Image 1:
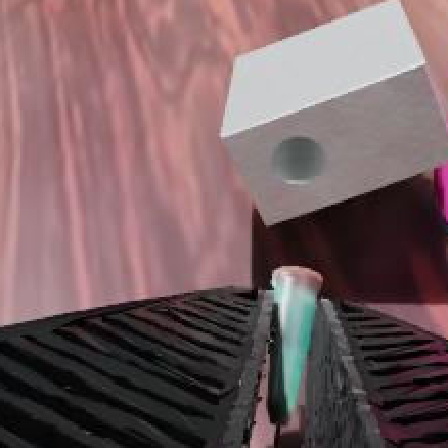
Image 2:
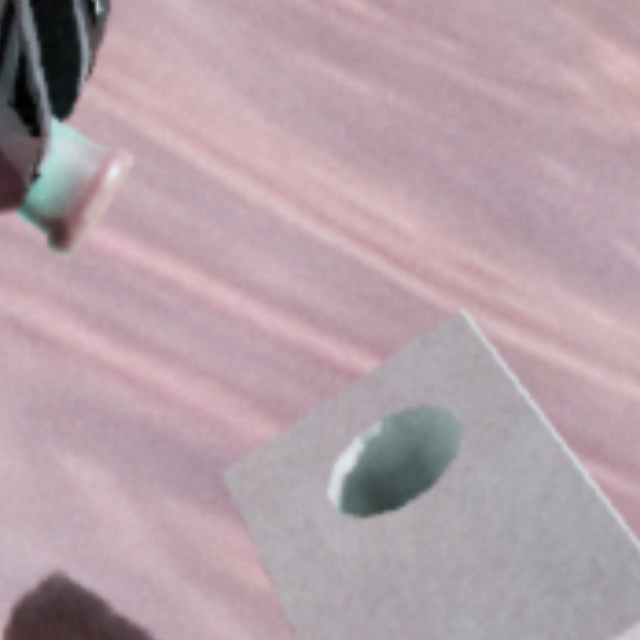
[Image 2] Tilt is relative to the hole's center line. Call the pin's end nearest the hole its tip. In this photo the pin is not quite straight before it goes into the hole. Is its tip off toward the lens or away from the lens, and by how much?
Toward the lens, 18°

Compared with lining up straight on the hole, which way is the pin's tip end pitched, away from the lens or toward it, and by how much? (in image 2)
Toward the lens, 18°

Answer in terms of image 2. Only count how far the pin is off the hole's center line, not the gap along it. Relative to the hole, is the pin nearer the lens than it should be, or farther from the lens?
Farther

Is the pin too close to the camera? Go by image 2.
No.

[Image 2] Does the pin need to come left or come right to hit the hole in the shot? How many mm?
Right, 5 mm

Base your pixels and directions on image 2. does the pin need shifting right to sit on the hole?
yes

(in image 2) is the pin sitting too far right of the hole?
no

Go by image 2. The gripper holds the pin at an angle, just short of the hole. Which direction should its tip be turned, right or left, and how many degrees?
Left, 19 degrees
